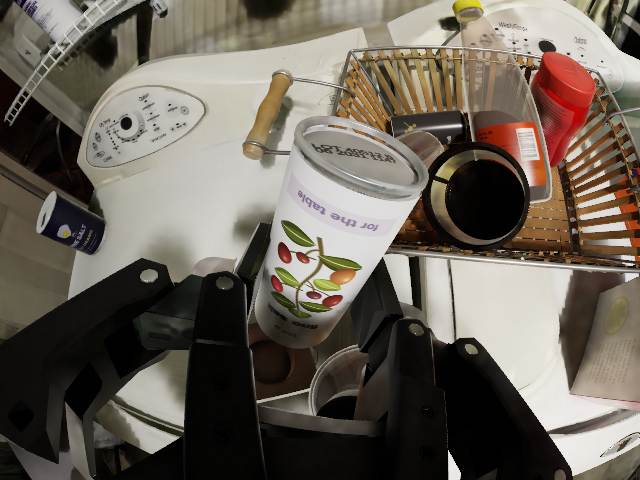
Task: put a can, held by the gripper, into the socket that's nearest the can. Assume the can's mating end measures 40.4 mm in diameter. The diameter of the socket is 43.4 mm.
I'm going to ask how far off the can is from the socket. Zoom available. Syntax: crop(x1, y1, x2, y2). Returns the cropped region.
crop(140, 90, 500, 450)
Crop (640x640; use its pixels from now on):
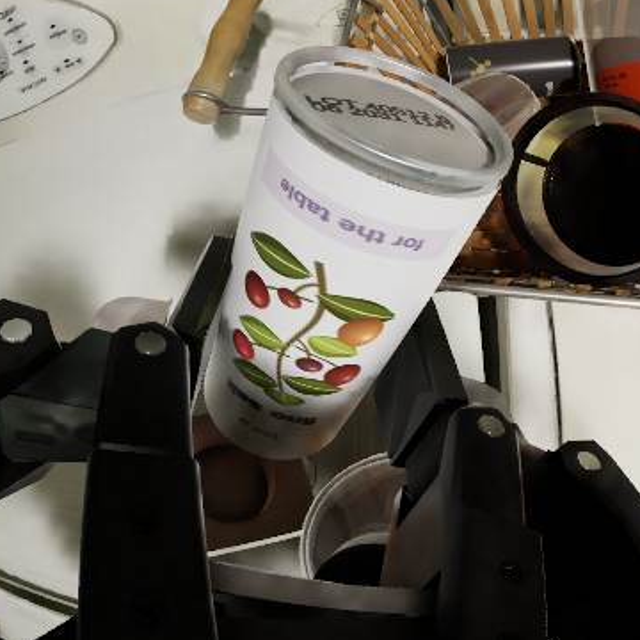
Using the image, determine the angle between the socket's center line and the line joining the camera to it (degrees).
14.9 degrees
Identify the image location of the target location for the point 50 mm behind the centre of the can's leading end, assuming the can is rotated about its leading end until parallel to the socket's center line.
(329, 293)
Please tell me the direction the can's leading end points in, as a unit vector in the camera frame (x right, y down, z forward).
[-0.28, 0.69, 0.66]
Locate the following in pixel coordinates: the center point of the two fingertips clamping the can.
(313, 297)
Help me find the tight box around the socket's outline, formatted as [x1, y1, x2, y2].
[182, 434, 275, 523]
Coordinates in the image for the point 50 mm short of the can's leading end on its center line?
(329, 269)
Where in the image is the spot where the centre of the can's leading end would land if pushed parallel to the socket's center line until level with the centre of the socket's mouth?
(230, 477)
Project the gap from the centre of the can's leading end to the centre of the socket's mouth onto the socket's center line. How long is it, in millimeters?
Hard to tell from nearly end-on: about 87 to 112 mm. A look from the side would settle it.
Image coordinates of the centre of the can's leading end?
(276, 393)
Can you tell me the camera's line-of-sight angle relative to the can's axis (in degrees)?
33.1 degrees
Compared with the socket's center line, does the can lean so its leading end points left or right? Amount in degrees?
left, 0.3 degrees
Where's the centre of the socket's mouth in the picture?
(229, 477)
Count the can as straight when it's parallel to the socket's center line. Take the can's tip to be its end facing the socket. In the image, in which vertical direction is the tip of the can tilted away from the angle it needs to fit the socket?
Down
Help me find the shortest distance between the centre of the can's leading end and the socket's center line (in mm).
1 mm
